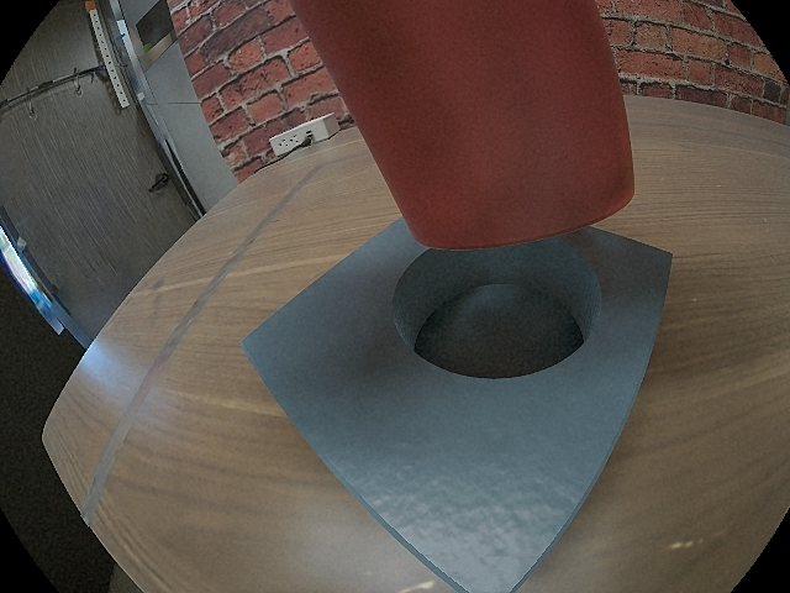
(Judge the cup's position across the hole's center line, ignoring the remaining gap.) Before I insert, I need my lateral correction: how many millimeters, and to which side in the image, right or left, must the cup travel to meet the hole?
7.5 mm, left

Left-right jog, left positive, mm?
7.5 mm

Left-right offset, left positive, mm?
-7.5 mm

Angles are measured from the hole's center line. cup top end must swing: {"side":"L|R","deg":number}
{"side":"R","deg":10}

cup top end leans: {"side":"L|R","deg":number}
{"side":"L","deg":10}

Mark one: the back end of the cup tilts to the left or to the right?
left

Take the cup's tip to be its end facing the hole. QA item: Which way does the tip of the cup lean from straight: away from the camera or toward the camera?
The tip leans 14° toward the camera.

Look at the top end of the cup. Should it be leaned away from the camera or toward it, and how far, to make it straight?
Toward the camera, 14 degrees
